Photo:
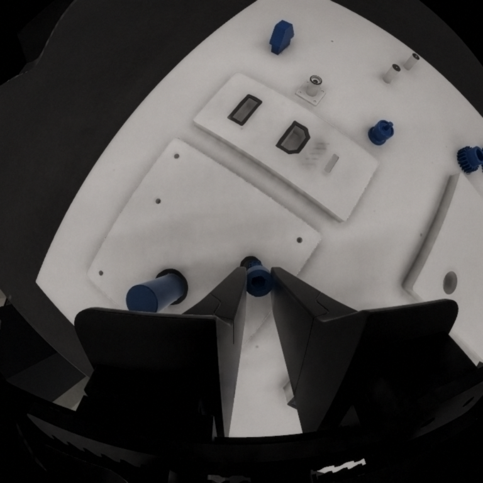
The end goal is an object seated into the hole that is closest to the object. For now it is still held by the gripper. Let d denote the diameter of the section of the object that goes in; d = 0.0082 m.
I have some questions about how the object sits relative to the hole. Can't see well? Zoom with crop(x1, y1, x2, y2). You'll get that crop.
crop(200, 230, 300, 330)
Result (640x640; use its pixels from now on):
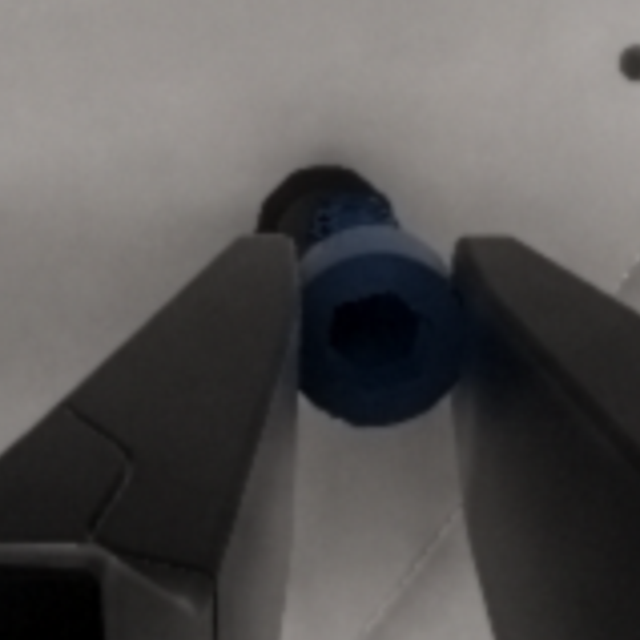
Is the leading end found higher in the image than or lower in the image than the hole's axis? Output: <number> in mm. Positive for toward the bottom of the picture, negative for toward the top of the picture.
-0.4
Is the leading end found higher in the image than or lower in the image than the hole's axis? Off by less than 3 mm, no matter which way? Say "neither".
neither
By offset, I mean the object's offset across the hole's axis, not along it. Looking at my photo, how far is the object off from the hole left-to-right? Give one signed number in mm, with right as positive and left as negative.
+2.2 mm
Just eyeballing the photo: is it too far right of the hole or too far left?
It's too far right.
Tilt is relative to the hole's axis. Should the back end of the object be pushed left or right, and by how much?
Left, 2°
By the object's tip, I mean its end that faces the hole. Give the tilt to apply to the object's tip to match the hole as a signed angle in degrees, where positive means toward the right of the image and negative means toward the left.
+2°
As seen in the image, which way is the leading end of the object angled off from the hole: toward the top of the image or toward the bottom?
top
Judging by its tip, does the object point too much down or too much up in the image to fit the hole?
up
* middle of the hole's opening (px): (326,238)
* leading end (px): (352,238)
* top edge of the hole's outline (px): (326,188)
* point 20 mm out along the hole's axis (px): (329,259)
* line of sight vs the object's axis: 15 degrees
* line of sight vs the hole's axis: 5 degrees
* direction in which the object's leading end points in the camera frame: [0.00, -0.15, 0.99]
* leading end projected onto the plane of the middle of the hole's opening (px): (351,233)
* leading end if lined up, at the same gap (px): (327,242)
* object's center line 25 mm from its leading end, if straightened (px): (362,266)
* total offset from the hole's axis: 2.2 mm
